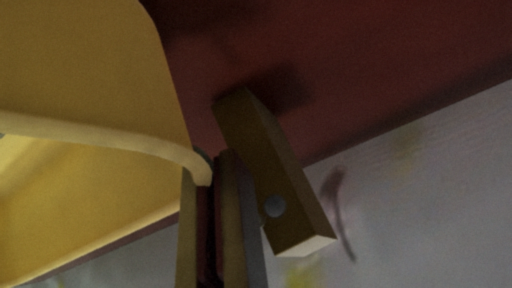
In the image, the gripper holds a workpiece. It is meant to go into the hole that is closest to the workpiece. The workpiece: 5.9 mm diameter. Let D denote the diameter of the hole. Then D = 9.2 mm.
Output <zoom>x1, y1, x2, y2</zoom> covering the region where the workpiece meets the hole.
<zoom>200, 188, 300, 288</zoom>
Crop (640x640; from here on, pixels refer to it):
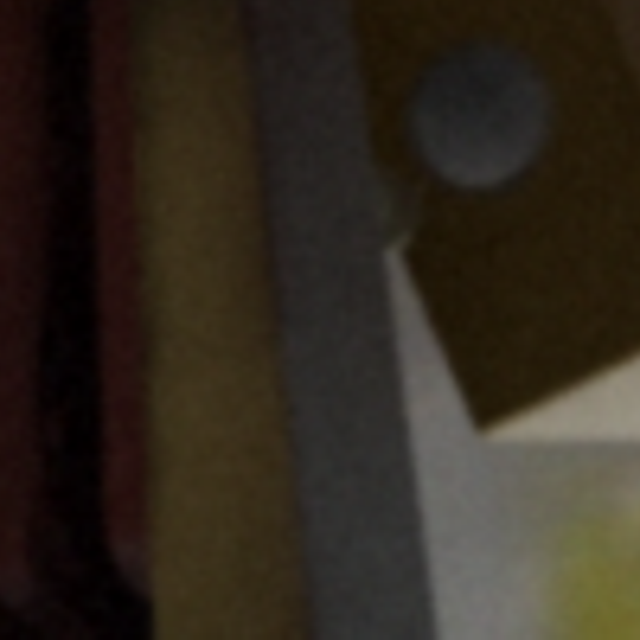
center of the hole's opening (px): (479, 118)
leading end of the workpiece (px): (379, 214)
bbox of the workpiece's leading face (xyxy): [336, 172, 422, 257]
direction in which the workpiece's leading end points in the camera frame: [0.34, 0.53, 0.77]
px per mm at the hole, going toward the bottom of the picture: 14.5
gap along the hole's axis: 1.3 cm
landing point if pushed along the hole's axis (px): (442, 228)
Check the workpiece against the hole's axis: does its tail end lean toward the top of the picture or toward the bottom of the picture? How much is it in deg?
Can't tell exactly from this view: somewhere between 56 degrees up and 3 degrees up. A closer look or another angle would help.
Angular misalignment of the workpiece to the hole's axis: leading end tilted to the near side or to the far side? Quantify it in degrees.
Hard to tell from this view: probably between 29 degrees to the near side and 24 degrees to the far side. I'd look again from closer, or from another side.
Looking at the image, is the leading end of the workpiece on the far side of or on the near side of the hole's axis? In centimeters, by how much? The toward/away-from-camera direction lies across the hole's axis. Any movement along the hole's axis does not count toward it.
0.0 cm
